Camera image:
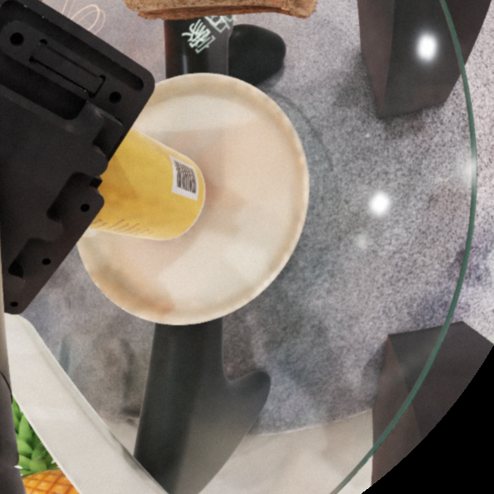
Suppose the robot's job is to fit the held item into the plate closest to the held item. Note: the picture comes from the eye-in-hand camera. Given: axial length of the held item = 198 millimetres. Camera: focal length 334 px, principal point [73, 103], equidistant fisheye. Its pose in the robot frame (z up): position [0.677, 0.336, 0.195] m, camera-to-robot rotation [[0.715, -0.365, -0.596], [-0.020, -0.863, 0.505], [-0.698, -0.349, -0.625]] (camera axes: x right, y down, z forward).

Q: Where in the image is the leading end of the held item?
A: [166, 196]

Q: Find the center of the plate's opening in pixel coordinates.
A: [170, 194]

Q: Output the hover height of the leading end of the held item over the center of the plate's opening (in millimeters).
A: 4.5 mm

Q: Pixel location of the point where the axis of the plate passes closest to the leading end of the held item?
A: [167, 193]

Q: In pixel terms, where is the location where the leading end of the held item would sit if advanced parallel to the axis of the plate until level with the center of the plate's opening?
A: [169, 197]

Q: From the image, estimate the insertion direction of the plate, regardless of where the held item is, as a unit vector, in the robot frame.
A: [0.00, 0.00, -1.00]

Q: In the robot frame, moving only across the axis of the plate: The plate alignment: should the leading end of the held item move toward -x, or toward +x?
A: +x

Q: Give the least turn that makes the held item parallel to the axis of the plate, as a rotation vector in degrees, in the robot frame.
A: [4, 4, 0]

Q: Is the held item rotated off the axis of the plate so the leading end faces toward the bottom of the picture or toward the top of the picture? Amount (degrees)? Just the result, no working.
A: Down, 2 degrees

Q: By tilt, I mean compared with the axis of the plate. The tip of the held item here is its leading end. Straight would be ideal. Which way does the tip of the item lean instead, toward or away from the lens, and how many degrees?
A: Toward the lens, 5°

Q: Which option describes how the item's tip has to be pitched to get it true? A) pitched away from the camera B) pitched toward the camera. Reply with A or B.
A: A

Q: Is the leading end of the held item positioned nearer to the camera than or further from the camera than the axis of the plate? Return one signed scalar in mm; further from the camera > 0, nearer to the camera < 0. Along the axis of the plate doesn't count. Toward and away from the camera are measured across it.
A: 0.2

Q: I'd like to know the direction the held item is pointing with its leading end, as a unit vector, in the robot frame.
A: [0.06, -0.06, -1.00]
